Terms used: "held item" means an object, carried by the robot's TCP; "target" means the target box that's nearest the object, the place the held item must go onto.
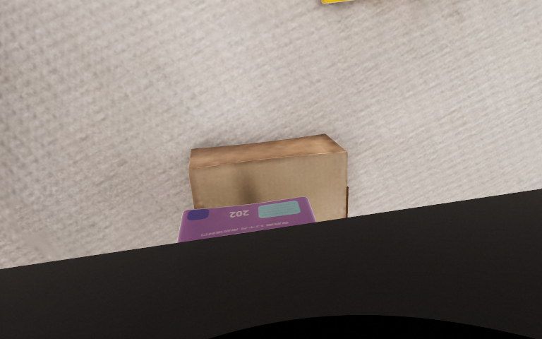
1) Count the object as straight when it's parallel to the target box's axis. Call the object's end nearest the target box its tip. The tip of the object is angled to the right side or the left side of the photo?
It is angled to the right side.

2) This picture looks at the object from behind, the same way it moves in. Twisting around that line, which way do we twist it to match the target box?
Clockwise.

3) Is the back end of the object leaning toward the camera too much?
No

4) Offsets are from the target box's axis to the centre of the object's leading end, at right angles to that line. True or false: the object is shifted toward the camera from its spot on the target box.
True

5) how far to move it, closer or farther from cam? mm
farther, 17 mm

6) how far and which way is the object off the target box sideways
18 mm left

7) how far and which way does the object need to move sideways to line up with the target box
18 mm right
